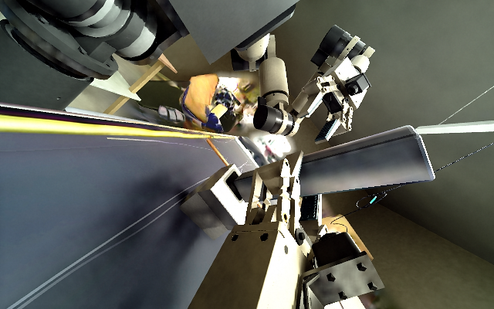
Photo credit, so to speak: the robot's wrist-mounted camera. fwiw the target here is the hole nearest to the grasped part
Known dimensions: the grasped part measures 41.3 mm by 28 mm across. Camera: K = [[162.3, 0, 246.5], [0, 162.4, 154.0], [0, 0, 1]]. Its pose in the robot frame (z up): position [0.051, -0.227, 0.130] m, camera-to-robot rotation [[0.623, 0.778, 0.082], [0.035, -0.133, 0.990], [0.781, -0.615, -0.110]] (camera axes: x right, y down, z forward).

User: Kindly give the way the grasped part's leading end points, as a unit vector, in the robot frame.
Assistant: [-0.18, 0.57, -0.80]
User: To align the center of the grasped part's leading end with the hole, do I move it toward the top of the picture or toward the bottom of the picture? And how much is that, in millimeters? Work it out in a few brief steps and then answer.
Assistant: Leading end at (243, 187), hole at (237, 185)
Gap along the axis ≈ 6.7 mm
Pushed straight in, it lands at (240, 188)
Its miss has a component of 3.5 px toward the bottom of the picture
Scale that way ≈ 0.63 px/mm
Offset = 3.5 / 0.63 = 5.6 mm
So: 5.6 mm up
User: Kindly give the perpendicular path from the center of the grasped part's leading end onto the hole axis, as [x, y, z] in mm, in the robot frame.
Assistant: [-7.6, -2.8, -0.4]
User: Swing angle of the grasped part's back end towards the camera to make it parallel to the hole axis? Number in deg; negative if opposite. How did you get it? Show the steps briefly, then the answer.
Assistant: If it were straight, the grasped part would be seen about 45° from end-on
It's seen about 46° from end-on
Its back end leans 46 - 45 = 1° further from the camera, so its leading end points nearer to the camera
So: 1
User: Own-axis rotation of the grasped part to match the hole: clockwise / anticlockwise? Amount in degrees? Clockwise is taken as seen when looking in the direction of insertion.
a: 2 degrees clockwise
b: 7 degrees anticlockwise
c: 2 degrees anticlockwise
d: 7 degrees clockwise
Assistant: b
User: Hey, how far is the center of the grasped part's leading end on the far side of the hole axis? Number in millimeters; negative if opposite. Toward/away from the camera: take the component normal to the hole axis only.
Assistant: 5.9
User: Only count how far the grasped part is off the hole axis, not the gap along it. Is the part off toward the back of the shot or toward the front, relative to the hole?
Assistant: Toward the back
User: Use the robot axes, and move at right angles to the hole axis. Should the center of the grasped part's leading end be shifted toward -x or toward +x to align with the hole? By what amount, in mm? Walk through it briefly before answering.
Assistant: Move toward the bottom of the picture ≈ -5.6 mm, along [0.86, -0.30, -0.40]
Move further from the camera ≈ -5.9 mm, along [0.47, 0.76, 0.45]
x: -5.6 × 0.86 + -5.9 × 0.47 = -7.6 mm
So: 7.6 mm -x
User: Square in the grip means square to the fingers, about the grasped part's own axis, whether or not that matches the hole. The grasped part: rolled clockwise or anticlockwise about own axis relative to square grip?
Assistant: Clockwise
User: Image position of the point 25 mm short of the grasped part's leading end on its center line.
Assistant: (254, 185)
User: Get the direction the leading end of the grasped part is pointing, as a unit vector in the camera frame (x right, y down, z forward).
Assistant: [-0.72, 0.28, 0.64]
